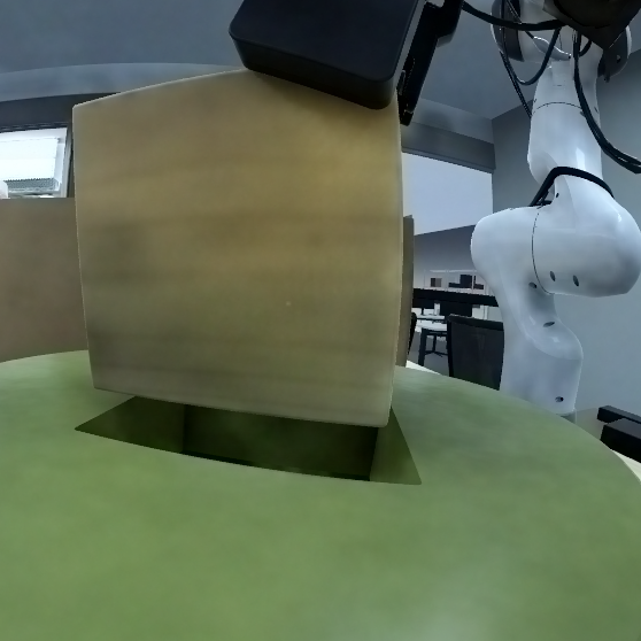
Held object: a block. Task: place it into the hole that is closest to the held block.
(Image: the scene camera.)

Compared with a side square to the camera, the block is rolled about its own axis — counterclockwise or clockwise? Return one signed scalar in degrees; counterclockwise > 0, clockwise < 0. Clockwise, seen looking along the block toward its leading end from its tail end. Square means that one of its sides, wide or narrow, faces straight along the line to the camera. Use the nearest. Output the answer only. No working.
-15

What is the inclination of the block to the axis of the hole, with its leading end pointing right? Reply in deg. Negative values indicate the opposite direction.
4

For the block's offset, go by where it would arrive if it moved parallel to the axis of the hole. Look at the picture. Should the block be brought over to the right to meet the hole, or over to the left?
right

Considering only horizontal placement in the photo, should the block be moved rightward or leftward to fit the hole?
It should be moved rightward.

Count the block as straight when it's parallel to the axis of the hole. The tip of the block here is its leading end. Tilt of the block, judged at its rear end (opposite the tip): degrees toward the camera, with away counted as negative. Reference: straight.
9°

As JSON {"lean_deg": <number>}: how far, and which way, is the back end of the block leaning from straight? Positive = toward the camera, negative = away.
{"lean_deg": 9}

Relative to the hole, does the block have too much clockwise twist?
Yes.

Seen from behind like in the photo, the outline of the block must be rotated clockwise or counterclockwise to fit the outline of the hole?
counterclockwise

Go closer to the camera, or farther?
Closer.
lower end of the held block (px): [263, 359]
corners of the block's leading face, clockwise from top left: [91, 389], [200, 323], [382, 335], [387, 430]
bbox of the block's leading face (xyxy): [91, 323, 387, 430]
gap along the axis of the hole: 8 mm
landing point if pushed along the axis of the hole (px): [260, 395]
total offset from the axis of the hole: 9 mm
